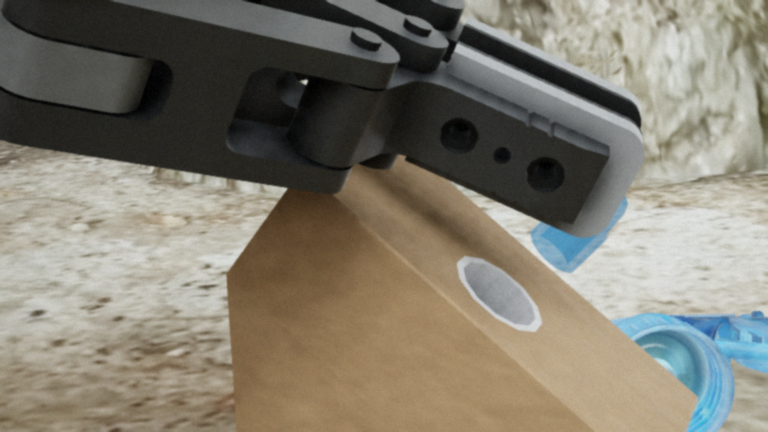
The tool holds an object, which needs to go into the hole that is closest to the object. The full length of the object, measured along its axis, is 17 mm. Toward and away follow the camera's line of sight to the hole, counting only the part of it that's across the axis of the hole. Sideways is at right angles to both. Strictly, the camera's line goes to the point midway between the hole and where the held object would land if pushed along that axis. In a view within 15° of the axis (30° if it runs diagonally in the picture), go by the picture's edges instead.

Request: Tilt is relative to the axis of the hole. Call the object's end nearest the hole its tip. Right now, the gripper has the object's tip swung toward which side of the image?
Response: Left
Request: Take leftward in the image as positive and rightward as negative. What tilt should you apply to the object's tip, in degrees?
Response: -4.3°
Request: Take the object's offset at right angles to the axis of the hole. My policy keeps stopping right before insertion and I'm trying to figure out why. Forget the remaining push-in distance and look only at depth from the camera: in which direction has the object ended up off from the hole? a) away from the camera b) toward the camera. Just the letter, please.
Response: b
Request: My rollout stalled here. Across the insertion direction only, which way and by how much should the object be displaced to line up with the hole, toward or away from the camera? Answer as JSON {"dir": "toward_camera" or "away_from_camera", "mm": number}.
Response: {"dir": "away_from_camera", "mm": 1.0}
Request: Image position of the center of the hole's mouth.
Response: [499, 293]
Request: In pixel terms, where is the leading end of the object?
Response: [551, 252]
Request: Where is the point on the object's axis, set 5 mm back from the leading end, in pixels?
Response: [569, 234]
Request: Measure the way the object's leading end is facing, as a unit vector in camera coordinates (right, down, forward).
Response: [-0.61, 0.67, 0.41]
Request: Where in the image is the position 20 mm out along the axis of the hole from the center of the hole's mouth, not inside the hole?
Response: [562, 219]
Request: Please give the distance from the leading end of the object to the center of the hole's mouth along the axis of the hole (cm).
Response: 1.39 cm
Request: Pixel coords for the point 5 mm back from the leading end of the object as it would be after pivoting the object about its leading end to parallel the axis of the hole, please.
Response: [567, 233]
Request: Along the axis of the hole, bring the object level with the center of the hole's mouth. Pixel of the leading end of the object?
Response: [507, 302]
